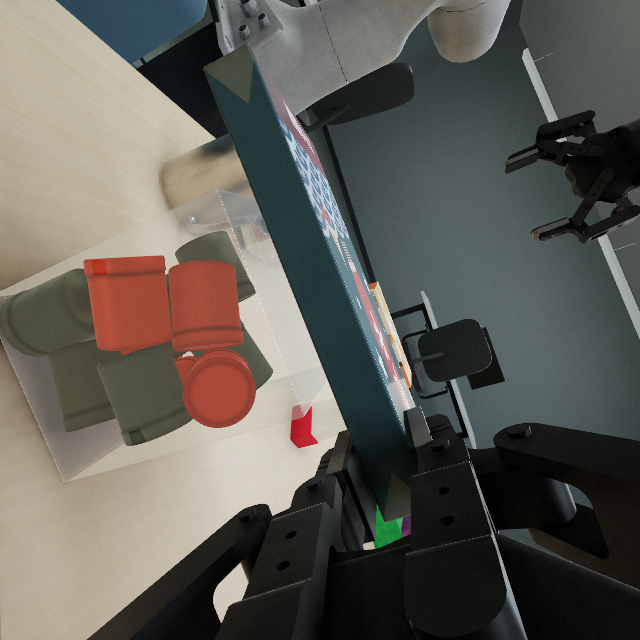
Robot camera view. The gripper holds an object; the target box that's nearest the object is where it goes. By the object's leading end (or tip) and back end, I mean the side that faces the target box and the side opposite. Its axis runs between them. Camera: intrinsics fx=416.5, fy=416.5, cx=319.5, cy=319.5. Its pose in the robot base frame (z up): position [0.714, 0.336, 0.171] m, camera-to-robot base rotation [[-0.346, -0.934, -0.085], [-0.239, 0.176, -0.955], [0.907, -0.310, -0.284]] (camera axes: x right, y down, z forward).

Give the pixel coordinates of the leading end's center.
[322, 294]

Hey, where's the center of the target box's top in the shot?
[296, 292]

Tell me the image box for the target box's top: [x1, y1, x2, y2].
[215, 185, 346, 419]

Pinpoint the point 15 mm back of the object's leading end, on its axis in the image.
[355, 280]

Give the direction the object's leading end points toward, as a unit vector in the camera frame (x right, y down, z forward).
[-0.91, 0.35, 0.20]

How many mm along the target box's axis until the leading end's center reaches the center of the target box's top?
11.4 mm

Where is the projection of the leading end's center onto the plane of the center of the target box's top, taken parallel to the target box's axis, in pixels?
[297, 303]

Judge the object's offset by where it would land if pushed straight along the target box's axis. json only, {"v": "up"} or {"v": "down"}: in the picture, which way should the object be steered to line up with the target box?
{"v": "up"}

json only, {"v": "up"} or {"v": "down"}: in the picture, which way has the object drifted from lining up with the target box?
{"v": "down"}

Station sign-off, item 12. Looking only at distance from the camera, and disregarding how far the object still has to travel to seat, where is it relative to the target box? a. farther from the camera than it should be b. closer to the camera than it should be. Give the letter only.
b

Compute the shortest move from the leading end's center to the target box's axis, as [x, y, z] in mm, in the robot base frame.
[4.5, -3.1, 0.0]

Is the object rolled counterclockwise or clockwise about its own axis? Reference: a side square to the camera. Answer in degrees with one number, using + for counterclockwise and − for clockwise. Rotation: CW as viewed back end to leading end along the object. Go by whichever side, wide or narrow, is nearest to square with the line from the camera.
0

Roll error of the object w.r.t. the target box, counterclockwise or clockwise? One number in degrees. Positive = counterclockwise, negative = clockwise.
-2

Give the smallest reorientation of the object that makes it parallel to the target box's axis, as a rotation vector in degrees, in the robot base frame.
[-5, -2, 0]

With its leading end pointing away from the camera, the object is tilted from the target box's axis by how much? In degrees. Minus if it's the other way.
-5

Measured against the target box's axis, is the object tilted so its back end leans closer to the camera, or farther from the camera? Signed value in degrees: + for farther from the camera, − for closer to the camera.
5
